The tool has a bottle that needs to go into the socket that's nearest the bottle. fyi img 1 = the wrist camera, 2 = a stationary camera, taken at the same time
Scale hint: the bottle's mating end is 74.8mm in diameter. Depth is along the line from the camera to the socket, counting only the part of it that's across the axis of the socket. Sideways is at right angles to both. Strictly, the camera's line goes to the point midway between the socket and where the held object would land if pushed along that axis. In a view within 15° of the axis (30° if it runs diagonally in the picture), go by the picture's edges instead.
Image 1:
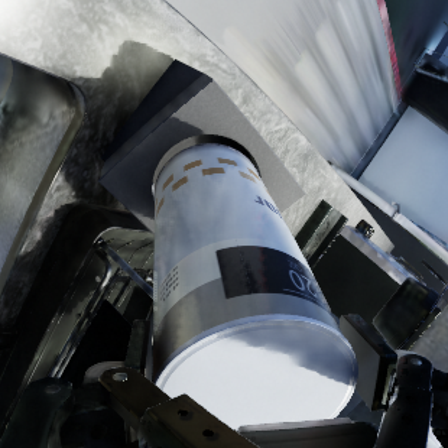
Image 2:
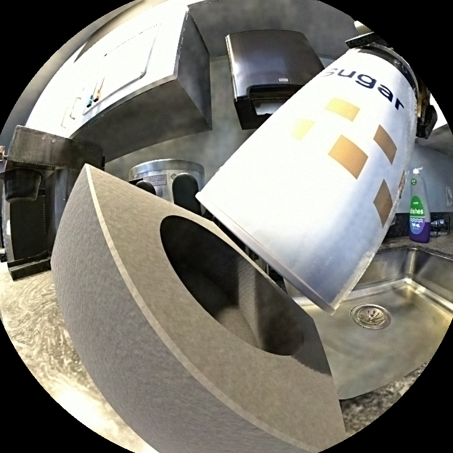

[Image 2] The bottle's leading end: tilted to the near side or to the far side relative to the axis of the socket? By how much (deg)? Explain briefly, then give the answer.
Leading end at (264, 254)
50 mm back along its center line: (328, 171)
If it were straight, that would be at (332, 171)
The difference has a component of 2.5 px to the far side
At about 1.03 px/mm, that's 2.5 / 1.03 = 2.4 mm
Its tail end leans asin(2.4 / 50) = 3° that way, so its leading end points to the near side
So: 3° to the near side

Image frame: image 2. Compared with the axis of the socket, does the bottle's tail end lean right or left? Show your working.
Leading end at (264, 254)
50 mm back along its center line: (328, 171)
If it were straight, that would be at (332, 171)
The difference has a component of 3.3 px left
At about 2.1 px/mm, that's 3.3 / 2.1 = 1.6 mm
Its tail end leans asin(1.6 / 50) = 2° that way, so its leading end points right
So: left

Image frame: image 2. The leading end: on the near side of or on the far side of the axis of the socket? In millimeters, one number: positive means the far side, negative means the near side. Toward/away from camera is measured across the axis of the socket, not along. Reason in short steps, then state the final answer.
Image 2: leading end at (264, 254), socket at (240, 275)
Image 1: leading end at (208, 194), socket at (207, 187)
Let g be the gap along the axis, d the offset away from image 2's camera, and s the offset to the right in image 2
s ≈ 1.1 mm
In image 2 it looks 13.6 mm out along the axis: 0.96 g + 0.27 d = 13.6
In image 1 it looks -1.2 mm across the axis (right is positive): -0.88 d - 0.47 s = -1.2
Solving: g = 13.9 mm, d = 0.8 mm
So: +0.8

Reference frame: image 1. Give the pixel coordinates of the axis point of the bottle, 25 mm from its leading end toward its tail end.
(212, 209)

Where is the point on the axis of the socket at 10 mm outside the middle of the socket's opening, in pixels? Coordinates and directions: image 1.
(209, 192)

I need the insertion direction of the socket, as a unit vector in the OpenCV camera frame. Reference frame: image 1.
[-0.05, -0.56, 0.83]

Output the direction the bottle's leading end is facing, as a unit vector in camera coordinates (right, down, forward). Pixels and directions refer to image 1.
[-0.04, -0.60, 0.80]

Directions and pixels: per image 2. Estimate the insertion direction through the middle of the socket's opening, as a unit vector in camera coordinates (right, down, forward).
[-0.66, 0.75, 0.11]

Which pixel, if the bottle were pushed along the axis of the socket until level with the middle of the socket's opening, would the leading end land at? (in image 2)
(242, 277)

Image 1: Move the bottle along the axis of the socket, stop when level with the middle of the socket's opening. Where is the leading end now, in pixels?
(206, 187)

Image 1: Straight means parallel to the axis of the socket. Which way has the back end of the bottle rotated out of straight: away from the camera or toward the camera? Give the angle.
Away from the camera, 3°

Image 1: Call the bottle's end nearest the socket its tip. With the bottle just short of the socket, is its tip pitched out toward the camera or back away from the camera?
Out toward the camera
